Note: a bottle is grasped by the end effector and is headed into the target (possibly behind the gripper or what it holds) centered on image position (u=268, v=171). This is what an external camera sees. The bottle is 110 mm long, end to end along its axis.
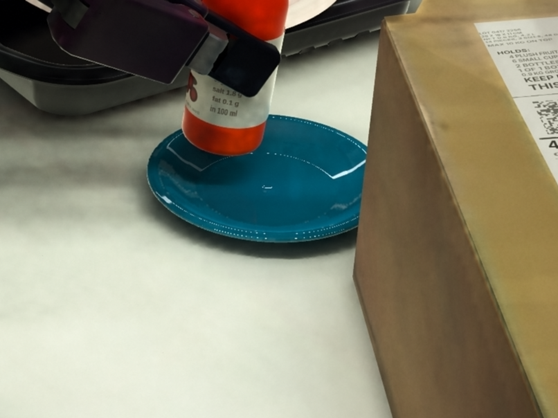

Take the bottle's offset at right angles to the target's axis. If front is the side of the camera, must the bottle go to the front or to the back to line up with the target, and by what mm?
To the front, 10.5 mm.

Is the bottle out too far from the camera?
Yes

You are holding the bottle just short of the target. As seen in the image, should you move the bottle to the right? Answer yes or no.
Yes

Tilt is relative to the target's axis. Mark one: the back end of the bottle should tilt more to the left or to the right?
left

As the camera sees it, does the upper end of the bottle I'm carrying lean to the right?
Yes
